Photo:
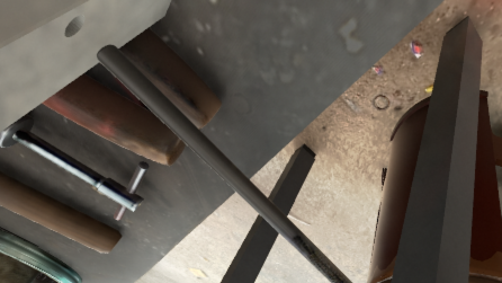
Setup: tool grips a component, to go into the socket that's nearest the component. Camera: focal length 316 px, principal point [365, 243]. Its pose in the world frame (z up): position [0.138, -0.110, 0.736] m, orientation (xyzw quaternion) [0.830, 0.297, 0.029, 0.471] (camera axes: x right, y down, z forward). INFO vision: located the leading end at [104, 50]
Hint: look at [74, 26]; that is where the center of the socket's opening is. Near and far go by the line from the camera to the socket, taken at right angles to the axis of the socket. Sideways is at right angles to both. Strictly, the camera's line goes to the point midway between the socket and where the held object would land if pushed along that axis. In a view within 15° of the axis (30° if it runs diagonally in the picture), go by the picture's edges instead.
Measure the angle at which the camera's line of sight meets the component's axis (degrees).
70.0
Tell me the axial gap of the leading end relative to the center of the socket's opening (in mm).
7.2
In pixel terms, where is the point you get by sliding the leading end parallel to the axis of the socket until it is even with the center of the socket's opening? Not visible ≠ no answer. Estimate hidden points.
[68, 21]
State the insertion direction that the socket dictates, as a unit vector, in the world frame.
[-0.96, 0.27, 0.00]
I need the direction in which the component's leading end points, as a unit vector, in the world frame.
[-0.95, 0.27, -0.18]
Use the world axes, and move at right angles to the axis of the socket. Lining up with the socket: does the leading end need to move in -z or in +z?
-z
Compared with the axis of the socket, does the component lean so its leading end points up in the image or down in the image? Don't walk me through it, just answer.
Up
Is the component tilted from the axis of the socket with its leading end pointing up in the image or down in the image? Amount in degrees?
8.4° up
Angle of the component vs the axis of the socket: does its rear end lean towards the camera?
Yes
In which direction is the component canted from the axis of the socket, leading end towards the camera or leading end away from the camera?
Away
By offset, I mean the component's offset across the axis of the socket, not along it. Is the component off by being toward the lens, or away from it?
Toward the lens, 4.0 mm.
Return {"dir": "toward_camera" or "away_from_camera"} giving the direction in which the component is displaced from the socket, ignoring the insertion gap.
{"dir": "toward_camera"}
